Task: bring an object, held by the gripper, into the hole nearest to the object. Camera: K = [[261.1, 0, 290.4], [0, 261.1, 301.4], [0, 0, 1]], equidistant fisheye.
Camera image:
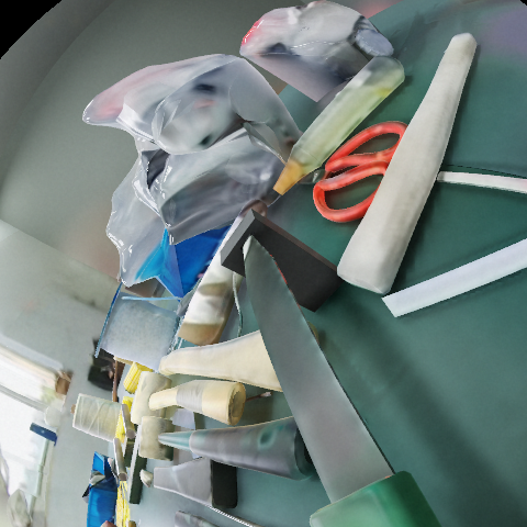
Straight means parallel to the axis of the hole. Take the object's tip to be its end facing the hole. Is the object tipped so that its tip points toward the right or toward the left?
Its tip points toward the left.
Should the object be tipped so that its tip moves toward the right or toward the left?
Its tip should move toward the right.
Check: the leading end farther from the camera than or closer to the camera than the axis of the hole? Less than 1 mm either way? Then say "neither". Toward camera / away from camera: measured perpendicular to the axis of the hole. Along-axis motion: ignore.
neither
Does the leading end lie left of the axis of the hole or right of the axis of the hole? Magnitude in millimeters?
0.0 mm
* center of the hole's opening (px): x=247, y=241
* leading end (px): x=247, y=241
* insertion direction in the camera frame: [-0.25, -0.61, 0.75]
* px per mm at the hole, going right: 1.9
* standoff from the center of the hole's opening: 0.1 mm
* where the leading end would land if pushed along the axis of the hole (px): x=247, y=241
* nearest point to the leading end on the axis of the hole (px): x=247, y=241
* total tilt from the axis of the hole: 4.9°
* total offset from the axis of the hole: 0.0 mm
